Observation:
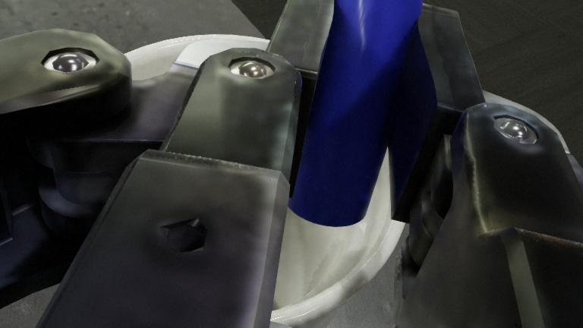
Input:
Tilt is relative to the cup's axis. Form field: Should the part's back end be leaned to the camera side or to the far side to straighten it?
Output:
The back end should be leaned 25° to the camera side.
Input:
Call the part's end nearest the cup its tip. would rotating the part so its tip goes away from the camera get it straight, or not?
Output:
yes
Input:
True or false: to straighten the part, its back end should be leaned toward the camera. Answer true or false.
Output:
true
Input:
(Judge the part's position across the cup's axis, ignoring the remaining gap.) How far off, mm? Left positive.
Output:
-23 mm
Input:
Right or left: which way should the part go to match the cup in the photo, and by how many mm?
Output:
Left, 23 mm
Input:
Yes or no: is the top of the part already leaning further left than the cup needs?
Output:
no
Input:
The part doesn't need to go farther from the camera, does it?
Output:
Yes, it does.
